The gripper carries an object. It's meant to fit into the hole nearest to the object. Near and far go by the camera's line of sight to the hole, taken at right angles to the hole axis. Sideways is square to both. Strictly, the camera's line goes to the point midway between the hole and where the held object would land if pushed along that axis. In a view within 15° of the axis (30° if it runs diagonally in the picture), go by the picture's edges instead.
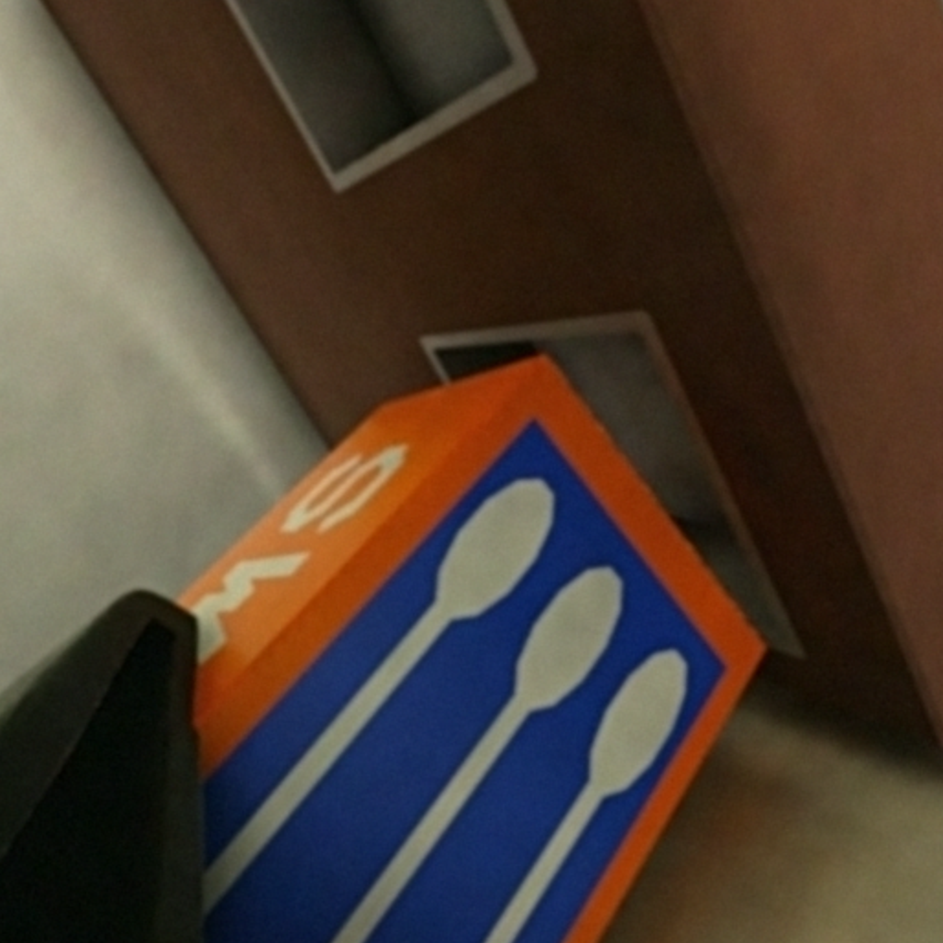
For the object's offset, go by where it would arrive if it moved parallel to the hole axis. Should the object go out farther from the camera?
Yes
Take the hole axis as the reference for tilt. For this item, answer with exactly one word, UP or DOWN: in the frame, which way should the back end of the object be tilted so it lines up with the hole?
UP
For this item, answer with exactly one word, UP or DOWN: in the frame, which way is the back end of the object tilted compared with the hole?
DOWN
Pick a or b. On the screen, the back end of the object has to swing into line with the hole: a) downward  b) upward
b
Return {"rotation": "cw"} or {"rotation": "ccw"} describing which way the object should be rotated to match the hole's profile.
{"rotation": "cw"}
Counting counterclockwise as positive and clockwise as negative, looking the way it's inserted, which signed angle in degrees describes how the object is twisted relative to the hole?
8.5°
